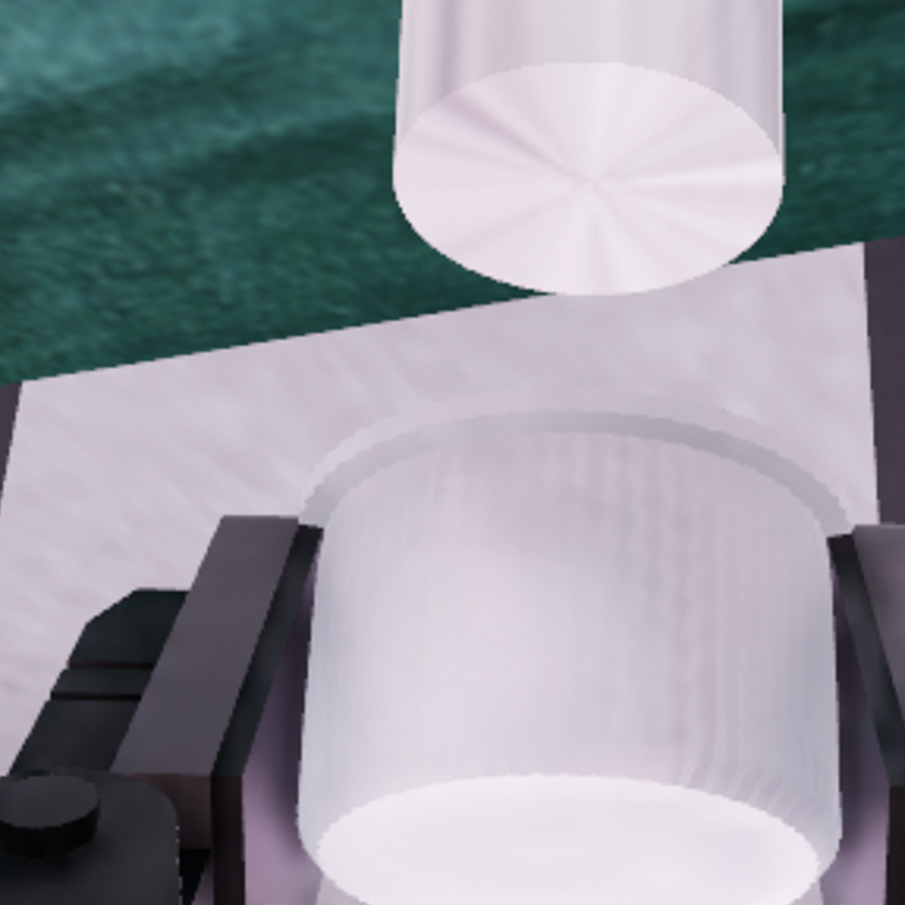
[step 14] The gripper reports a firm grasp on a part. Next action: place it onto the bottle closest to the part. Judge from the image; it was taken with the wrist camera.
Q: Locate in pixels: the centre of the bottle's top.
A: (588, 187)

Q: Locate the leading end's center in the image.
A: (575, 523)

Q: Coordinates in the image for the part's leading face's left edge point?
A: (301, 515)

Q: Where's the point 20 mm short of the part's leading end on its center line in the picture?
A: (568, 832)

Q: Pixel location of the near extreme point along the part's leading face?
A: (579, 386)

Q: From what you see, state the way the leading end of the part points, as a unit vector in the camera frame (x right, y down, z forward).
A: [0.03, -0.83, 0.56]

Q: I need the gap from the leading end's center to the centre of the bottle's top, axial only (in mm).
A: 22.6 mm

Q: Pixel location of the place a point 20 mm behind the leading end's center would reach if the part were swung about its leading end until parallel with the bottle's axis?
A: (568, 829)

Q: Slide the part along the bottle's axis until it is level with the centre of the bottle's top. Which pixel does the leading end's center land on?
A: (583, 228)

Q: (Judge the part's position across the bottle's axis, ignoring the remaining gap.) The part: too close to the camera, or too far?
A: Too far

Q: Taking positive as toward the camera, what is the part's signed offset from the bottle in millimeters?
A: -4.8 mm

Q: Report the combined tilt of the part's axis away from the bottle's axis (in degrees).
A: 1.4°
